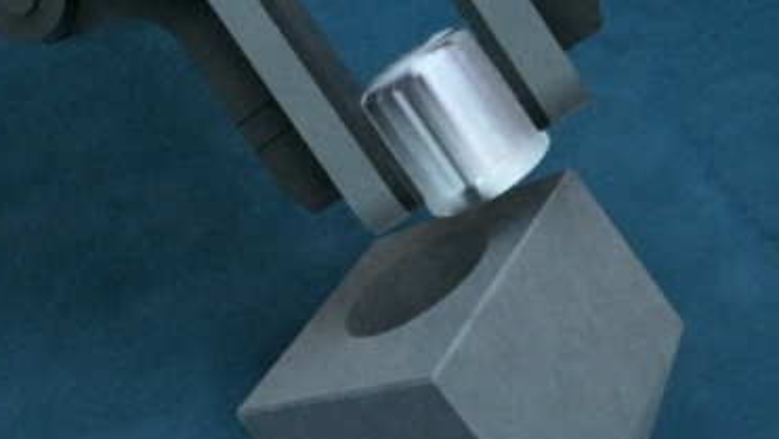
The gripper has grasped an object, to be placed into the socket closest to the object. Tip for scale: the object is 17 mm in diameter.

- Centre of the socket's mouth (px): [414, 281]
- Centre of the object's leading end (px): [488, 174]
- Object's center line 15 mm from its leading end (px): [421, 81]
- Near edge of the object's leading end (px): [505, 190]
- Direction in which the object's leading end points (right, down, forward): [0.62, 0.76, 0.19]
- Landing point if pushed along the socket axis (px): [512, 208]
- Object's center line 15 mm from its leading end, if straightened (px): [419, 81]
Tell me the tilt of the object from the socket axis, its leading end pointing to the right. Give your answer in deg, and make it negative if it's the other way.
-1
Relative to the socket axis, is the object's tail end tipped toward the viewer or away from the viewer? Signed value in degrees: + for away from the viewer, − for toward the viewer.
-2
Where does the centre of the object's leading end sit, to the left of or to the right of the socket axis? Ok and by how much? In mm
Right, 15.5 mm
